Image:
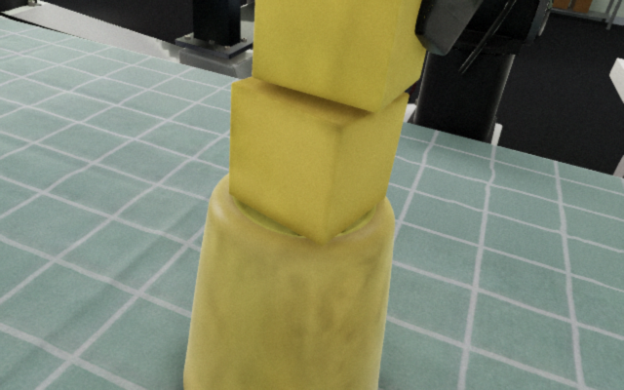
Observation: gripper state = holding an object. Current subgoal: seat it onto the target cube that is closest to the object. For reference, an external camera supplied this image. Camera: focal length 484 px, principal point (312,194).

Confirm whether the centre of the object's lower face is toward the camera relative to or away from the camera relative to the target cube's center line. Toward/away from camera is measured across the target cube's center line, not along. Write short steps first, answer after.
Leading end at (340,79), target cube at (323,87)
Gap along the axis ≈ 1.6 mm
Pushed straight on, it lands at (339,84)
Its miss has a component of 4.8 px away from the camera
Scale that way ≈ 1.31 px/mm
Offset = 4.8 / 1.31 = 3.7 mm
=> Away

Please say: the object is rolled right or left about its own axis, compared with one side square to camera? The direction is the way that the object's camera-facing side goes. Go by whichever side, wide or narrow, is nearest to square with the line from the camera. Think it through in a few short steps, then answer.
Across its leading end, its midline runs from (284,64) to (401,95)
Square to the camera, that would run from (276,70) to (404,88)
So it's rolled about 22° left
=> Left

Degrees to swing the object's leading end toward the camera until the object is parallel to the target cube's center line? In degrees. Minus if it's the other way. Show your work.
If it were straight, the object would be seen about 71° from end-on
It's seen about 73° from end-on
Its upper end leans 73 - 71 = 2° away from the camera, so its leading end points toward the camera
=> -2

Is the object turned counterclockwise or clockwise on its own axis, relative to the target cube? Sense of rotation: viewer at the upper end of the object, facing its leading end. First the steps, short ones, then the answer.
Across its leading end, its midline runs from (284,64) to (401,95)
Matched to the target cube, that would run from (290,62) to (396,98)
So it's rolled about 9° counterclockwise
=> Counterclockwise

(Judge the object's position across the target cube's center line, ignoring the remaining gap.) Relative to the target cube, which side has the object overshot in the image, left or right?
Right

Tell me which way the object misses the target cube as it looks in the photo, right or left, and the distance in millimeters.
Right, 4.1 millimeters

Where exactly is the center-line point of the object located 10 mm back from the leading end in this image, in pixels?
(345,41)

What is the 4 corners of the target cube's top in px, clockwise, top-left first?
(228,81), (310,57), (411,93), (341,128)

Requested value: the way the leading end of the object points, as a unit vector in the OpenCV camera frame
[-0.11, 0.85, 0.52]

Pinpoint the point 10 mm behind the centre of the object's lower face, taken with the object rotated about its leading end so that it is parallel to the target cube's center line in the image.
(345,41)
